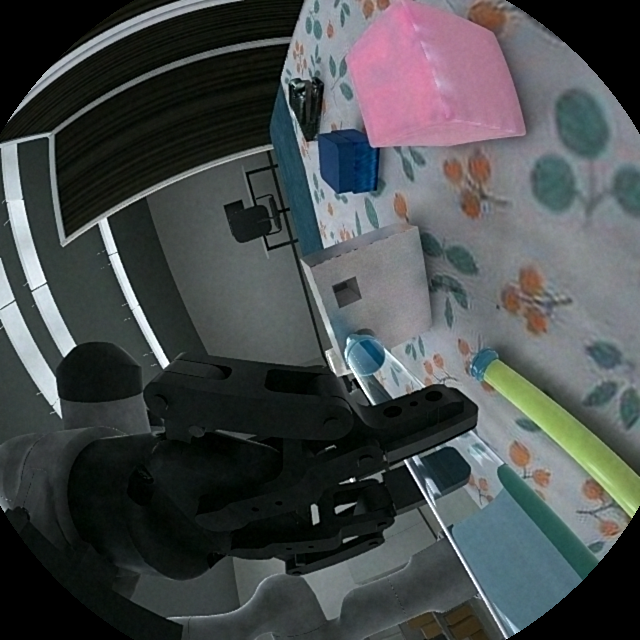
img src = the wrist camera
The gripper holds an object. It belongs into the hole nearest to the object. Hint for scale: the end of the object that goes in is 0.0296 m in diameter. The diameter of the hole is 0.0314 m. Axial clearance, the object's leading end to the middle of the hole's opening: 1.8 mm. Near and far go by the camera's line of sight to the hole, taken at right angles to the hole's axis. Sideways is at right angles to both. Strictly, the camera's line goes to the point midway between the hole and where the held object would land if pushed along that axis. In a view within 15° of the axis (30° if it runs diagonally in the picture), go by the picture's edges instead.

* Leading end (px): [352, 340]
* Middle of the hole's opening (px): [362, 343]
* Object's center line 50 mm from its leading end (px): [368, 359]
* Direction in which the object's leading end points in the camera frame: [-0.12, -0.22, 0.97]
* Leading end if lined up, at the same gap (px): [363, 344]
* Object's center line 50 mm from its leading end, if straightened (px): [377, 370]
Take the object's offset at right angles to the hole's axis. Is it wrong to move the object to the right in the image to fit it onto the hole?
No
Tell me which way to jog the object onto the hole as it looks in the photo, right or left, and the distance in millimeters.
Right, 5.1 millimeters
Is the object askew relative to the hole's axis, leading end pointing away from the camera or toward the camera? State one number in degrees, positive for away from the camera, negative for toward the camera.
+15
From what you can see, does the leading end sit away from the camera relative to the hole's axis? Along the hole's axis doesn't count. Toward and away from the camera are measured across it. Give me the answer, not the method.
No
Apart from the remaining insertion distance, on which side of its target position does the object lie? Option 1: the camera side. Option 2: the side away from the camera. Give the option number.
1
